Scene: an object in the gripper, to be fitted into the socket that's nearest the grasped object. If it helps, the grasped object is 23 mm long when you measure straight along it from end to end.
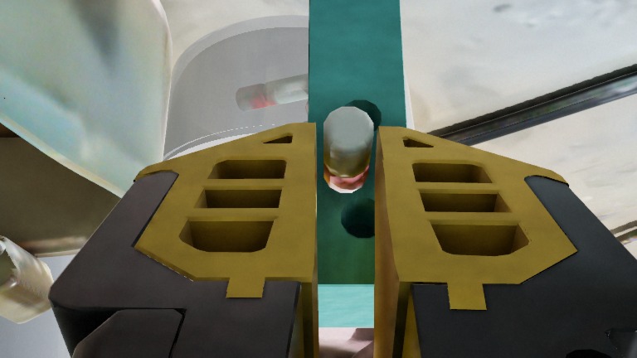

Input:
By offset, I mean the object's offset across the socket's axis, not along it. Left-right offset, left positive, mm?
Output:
4.1 mm

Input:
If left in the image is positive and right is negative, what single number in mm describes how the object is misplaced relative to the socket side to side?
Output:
+4.1 mm

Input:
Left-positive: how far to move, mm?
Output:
-4.1 mm

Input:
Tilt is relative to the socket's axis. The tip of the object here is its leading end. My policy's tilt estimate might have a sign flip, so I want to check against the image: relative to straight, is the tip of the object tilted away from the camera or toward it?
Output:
The tip is tilted away from the camera.

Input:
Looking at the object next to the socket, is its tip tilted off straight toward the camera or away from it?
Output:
Its tip is tilted off away from the camera.

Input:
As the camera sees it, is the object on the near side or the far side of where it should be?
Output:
the far side

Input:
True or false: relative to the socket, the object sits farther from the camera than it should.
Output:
True
